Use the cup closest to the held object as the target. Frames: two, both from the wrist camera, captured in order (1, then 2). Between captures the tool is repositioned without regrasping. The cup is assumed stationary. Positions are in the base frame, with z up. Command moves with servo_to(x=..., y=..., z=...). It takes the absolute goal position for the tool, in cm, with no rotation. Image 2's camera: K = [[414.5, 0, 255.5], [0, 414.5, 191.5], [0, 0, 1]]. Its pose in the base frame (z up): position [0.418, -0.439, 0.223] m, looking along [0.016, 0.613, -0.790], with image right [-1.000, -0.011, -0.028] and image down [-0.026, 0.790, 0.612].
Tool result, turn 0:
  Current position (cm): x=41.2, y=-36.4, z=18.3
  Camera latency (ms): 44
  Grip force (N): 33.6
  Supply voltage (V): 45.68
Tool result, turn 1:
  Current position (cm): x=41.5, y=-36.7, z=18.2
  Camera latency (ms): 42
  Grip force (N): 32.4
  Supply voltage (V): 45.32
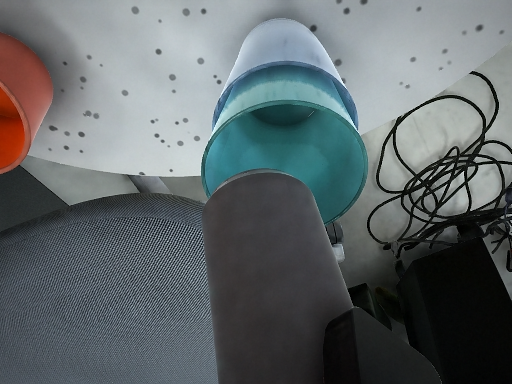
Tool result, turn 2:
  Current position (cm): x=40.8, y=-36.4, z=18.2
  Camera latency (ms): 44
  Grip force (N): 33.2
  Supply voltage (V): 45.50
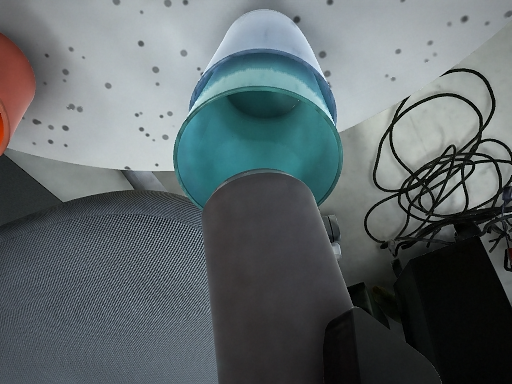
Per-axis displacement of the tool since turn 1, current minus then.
x=-0.7, y=0.3, z=0.0
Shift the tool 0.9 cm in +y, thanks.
servo_to(x=40.8, y=-35.5, z=18.2)
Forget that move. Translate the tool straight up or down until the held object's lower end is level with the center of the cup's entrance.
servo_to(x=40.8, y=-36.4, z=16.5)
